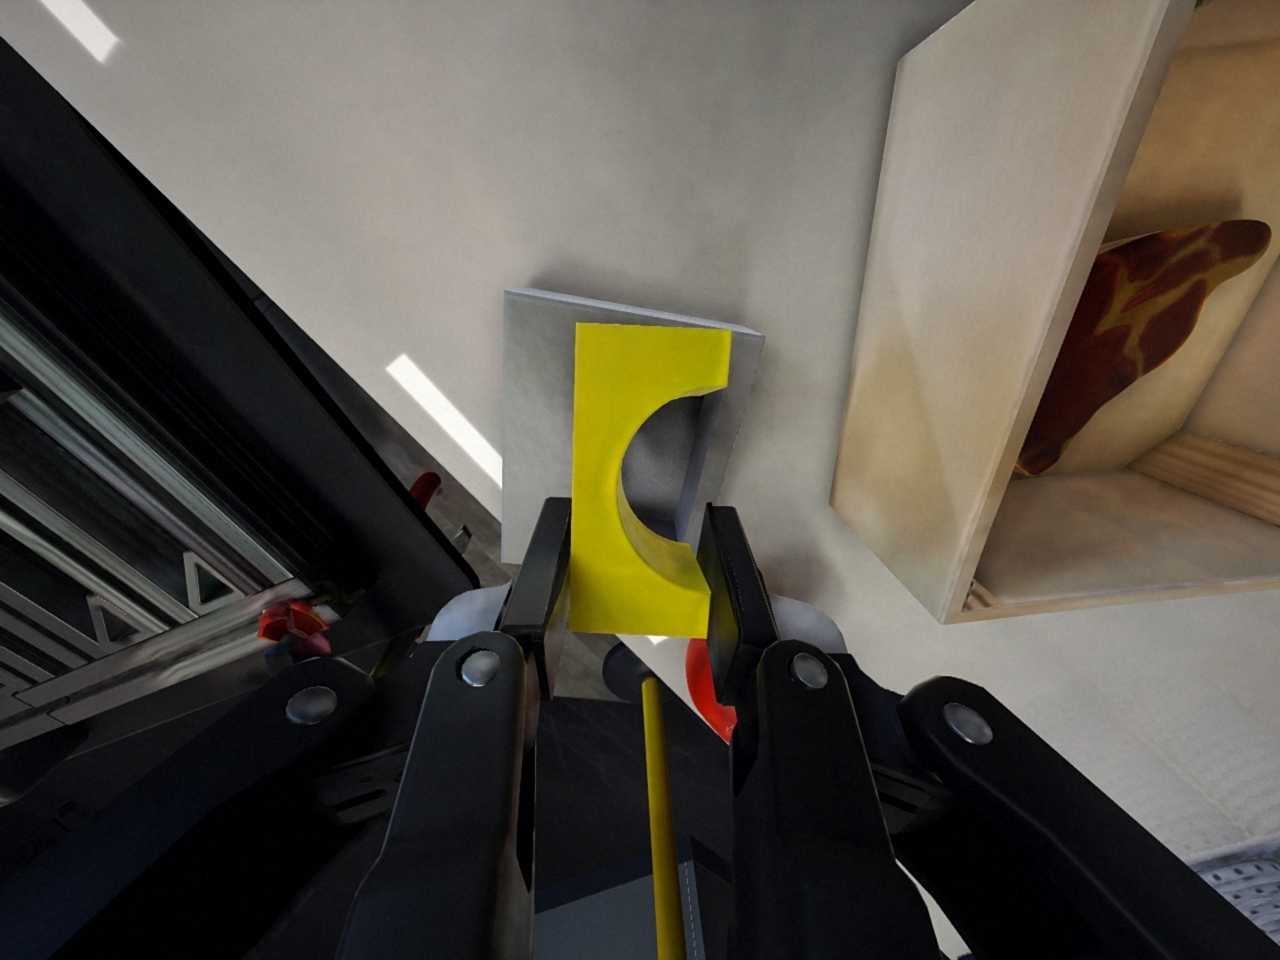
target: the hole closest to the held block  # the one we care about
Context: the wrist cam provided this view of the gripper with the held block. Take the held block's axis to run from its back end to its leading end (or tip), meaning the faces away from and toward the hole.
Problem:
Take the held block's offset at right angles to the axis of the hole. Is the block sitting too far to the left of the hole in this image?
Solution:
Yes
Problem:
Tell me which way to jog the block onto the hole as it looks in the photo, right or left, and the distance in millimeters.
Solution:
Right, 3.8 millimeters
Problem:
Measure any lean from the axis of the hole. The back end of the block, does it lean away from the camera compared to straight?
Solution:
No
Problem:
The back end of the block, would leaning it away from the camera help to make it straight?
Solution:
Yes
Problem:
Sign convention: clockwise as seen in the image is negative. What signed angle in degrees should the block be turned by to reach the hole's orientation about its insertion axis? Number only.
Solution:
-6
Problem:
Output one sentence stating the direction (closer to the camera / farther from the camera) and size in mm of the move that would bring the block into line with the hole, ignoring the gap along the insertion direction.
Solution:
Move it 6.8 mm farther from the camera.
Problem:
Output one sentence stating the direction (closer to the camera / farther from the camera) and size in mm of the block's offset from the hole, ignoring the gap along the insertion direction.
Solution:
The block is 6.8 mm closer to the camera.
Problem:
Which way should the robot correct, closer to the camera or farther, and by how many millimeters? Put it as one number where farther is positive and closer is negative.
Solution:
+6.8 mm
